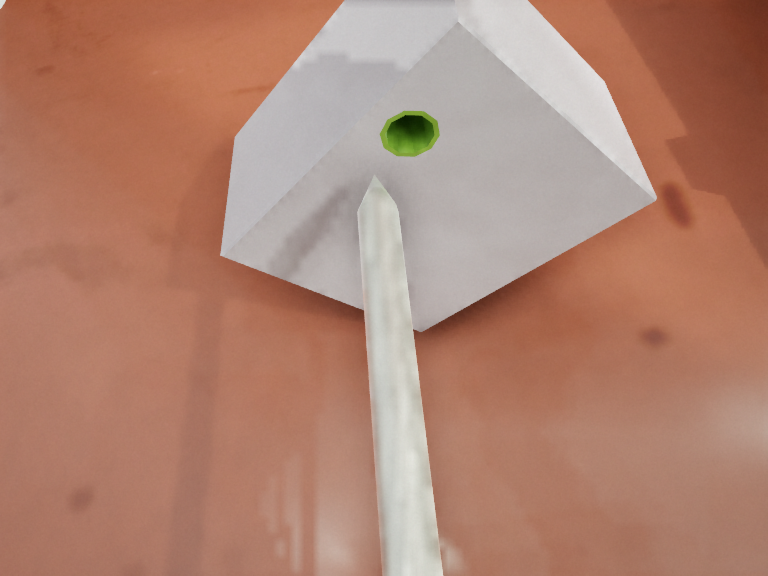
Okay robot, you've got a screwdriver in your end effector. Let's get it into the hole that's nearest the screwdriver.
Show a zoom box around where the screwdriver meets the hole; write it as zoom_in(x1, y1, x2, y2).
zoom_in(200, 20, 530, 350)
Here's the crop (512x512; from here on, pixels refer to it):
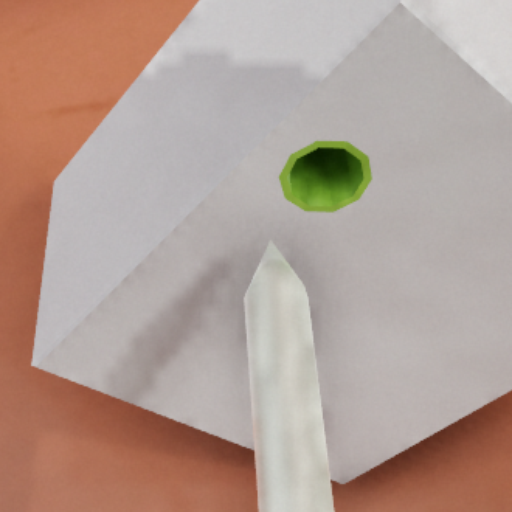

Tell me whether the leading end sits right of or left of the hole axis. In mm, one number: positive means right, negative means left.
-4.8

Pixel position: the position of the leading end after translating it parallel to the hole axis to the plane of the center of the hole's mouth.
(267, 201)

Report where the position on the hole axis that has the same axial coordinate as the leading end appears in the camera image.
(330, 215)

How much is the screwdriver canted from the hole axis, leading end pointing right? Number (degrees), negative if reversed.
-1

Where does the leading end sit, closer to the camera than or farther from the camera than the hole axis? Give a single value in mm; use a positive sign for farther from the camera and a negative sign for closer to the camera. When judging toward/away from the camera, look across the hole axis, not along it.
1.8

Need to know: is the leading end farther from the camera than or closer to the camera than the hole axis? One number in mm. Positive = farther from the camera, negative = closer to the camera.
1.8

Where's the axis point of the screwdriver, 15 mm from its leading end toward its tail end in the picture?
(285, 398)

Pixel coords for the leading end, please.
(270, 239)

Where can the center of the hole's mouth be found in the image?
(325, 178)
